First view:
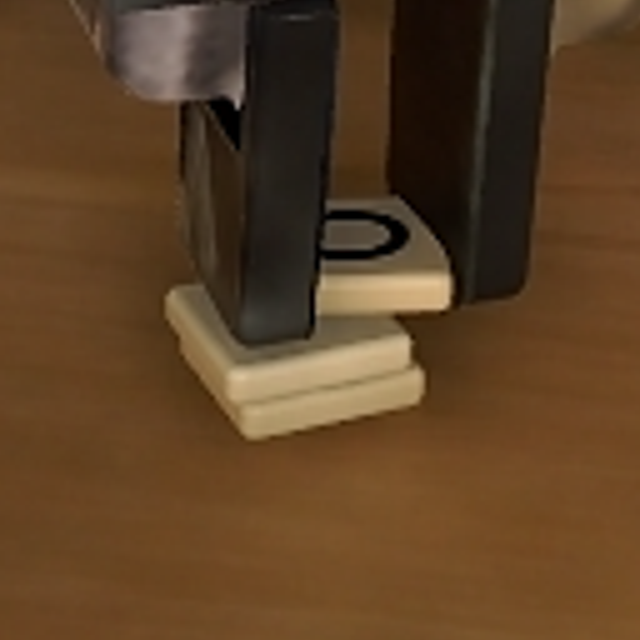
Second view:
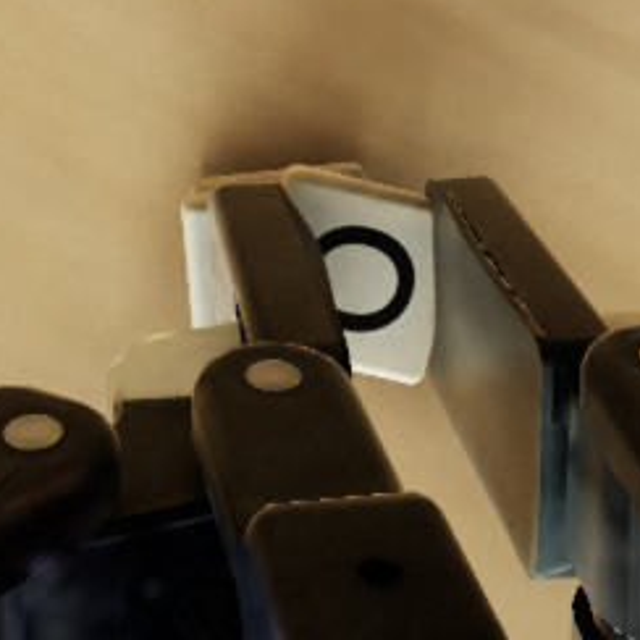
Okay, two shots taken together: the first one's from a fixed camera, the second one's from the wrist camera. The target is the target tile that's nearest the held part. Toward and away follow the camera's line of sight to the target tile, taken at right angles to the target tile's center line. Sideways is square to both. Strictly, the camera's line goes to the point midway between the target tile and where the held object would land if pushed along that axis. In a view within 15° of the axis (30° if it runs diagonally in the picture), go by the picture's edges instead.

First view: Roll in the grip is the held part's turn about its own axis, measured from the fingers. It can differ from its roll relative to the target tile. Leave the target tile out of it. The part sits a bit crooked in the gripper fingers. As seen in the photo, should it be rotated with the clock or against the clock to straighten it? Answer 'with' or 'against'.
against
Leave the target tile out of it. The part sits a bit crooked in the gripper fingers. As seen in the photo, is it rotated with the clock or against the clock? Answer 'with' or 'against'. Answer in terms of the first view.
with
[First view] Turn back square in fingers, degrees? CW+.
-16.2°
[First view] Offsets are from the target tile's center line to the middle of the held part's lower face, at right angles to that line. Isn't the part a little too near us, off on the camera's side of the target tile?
No
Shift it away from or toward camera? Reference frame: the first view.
Toward
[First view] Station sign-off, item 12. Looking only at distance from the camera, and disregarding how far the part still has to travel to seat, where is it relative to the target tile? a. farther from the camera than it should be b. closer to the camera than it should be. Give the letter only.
a
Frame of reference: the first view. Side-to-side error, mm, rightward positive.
5.7 mm
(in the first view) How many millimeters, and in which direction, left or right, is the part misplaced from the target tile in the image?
5.7 mm, right
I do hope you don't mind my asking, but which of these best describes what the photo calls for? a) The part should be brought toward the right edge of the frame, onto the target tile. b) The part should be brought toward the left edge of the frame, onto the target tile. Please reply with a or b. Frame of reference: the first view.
b
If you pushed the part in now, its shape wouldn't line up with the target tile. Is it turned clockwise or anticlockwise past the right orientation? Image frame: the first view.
It's turned clockwise past it.
